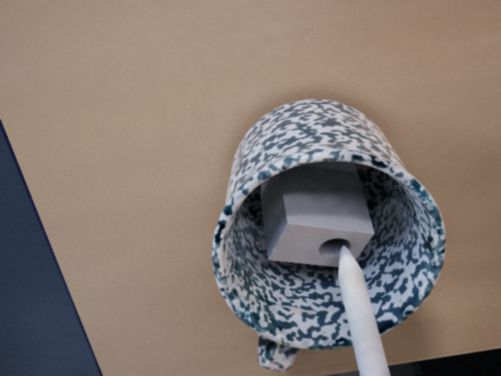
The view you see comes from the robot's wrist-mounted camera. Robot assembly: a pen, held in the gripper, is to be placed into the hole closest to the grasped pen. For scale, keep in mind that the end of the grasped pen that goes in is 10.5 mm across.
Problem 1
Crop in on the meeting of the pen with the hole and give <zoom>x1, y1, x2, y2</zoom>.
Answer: <zoom>260, 180, 410, 330</zoom>
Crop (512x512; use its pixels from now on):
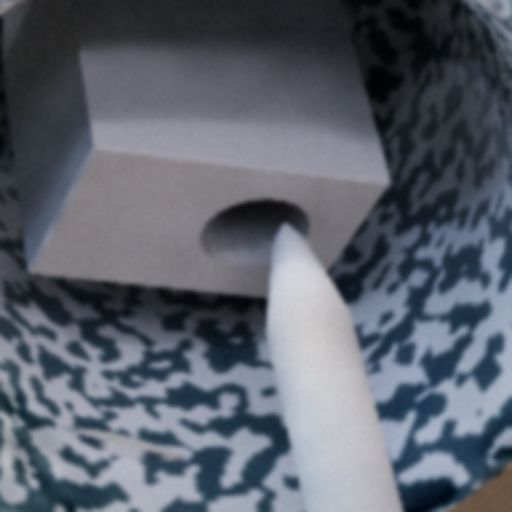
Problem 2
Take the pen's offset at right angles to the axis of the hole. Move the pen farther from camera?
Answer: Yes
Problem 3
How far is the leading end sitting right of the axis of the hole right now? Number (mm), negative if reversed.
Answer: 4
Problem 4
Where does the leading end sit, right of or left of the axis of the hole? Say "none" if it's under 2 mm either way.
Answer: Right
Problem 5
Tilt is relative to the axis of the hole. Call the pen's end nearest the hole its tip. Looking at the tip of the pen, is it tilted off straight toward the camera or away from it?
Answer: Away
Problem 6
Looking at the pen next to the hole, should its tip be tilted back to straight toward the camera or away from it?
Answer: Its tip should be tilted back toward the camera.
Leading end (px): (284, 226)
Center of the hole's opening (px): (255, 232)
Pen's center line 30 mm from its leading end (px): (331, 419)
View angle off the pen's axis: 49.7 deg
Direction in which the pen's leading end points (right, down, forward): [-0.07, -0.68, 0.73]
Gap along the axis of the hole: 1 mm
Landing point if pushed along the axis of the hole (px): (283, 219)
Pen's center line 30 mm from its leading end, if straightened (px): (332, 433)
